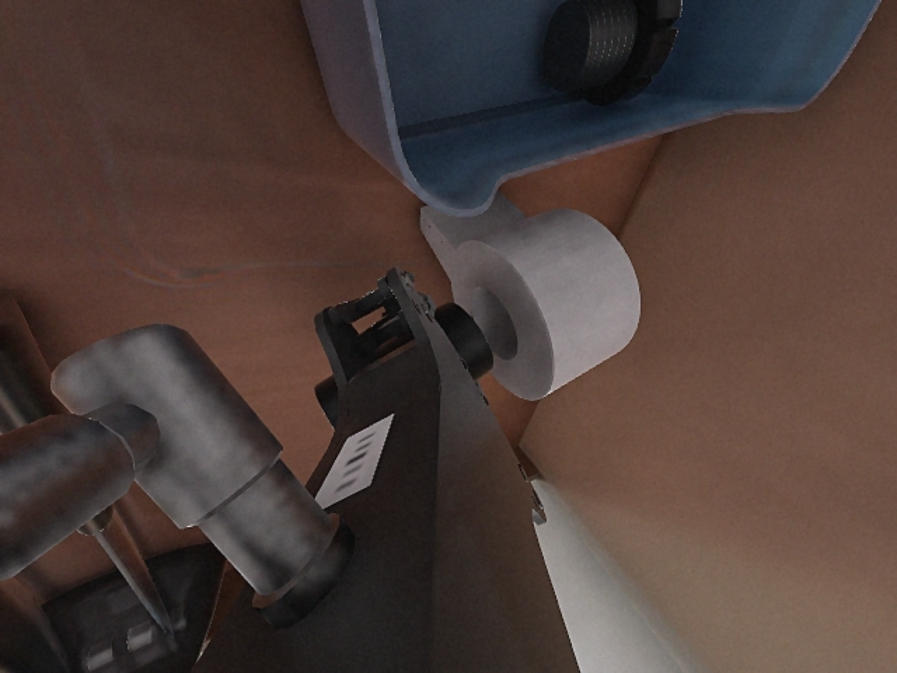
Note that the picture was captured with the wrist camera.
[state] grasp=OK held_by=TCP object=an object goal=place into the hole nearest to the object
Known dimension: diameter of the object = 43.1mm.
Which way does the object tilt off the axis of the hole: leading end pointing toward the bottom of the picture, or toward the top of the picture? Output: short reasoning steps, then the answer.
Leading end at (467, 336)
10 mm back along its center line: (451, 346)
If it were straight, that would be at (450, 344)
The difference has a component of 2.5 px toward the bottom of the picture
At about 1.94 px/mm, that's 2.5 / 1.94 = 1.3 mm
Its rear end leans asin(1.3 / 10) = 7° that way, so its leading end points toward the top of the picture
=> Up

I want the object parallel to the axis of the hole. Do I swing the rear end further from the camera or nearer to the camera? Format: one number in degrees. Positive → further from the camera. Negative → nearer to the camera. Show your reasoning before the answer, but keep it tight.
If it were straight, the object would be seen about 70° from end-on
It's seen about 70° from end-on
Its rear end leans 70 - 70 = 0°
=> 0

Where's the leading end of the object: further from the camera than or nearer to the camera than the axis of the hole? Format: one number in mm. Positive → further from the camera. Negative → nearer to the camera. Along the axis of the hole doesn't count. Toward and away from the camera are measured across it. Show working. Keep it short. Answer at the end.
Leading end at (467, 336), hole at (492, 324)
Gap along the axis ≈ 17.5 mm
Pushed straight in, it lands at (494, 323)
Its miss has a component of 2.3 px nearer to the camera
Scale that way ≈ 0.79 px/mm
Offset = 2.3 / 0.79 = 2.9 mm
=> -2.9
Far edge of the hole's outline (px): (478, 331)
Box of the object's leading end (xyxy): [443, 300, 494, 371]
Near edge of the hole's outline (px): (509, 316)
